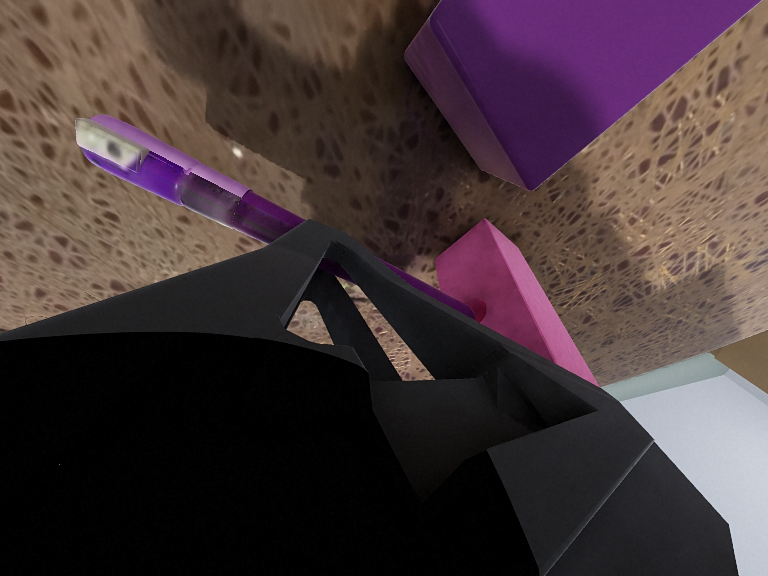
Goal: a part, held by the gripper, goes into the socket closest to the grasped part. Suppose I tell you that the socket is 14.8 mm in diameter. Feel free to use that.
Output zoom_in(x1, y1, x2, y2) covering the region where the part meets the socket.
zoom_in(430, 270, 530, 370)
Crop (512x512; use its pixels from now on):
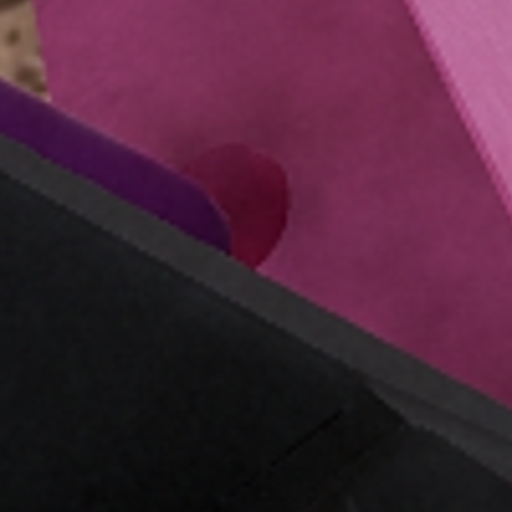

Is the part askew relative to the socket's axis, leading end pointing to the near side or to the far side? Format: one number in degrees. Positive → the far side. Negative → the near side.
-4

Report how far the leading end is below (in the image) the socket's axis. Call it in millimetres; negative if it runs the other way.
5

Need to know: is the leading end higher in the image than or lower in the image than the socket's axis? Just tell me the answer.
lower
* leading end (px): [183, 255]
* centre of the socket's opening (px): [217, 215]
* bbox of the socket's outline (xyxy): [152, 143, 289, 291]
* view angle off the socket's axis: 44 deg
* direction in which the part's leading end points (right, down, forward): [0.85, 0.40, 0.35]
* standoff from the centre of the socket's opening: 2 mm
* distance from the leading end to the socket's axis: 5 mm
